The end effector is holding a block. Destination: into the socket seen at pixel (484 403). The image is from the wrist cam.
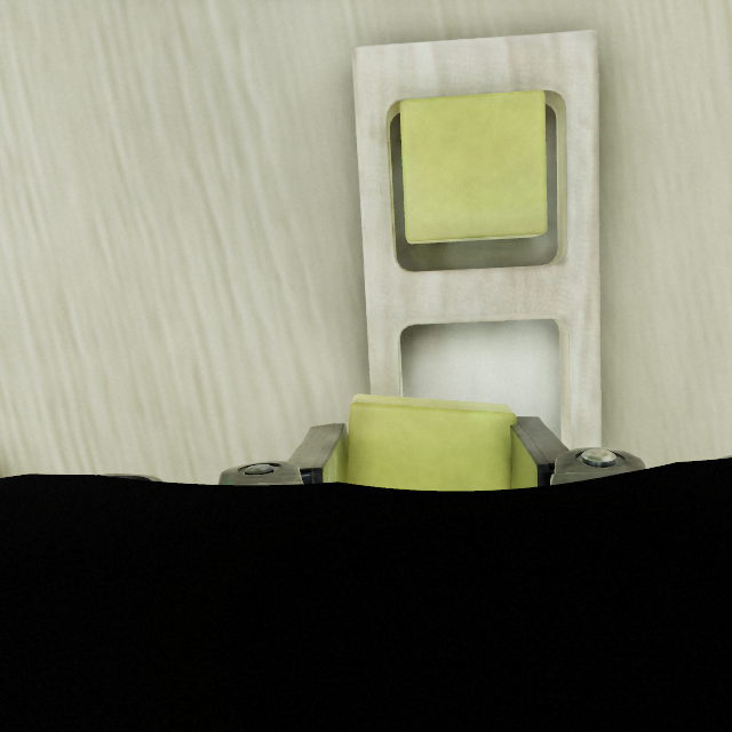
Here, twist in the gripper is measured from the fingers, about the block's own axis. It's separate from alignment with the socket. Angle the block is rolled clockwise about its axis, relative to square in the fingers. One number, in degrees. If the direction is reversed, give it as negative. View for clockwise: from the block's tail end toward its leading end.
+7

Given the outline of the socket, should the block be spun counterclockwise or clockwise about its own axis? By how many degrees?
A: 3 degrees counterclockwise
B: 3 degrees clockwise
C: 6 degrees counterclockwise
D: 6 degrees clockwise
C

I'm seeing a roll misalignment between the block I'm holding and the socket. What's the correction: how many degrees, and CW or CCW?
6° CCW

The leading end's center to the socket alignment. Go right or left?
right

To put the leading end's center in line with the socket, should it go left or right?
right

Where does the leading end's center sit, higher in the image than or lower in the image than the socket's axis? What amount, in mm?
10.1 mm lower

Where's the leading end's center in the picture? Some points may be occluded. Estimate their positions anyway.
[426, 473]

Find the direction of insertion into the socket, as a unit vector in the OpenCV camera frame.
[0.08, -0.13, 0.99]

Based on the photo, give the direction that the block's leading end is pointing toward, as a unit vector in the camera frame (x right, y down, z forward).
[0.06, -0.14, 0.99]

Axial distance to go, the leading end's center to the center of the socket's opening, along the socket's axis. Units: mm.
Can't tell exactly from nearly end-on: probably 12 to 30 mm. A side view would help.

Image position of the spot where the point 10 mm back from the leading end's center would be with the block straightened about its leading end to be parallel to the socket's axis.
[426, 488]

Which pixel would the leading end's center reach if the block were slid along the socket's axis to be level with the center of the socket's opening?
[425, 444]
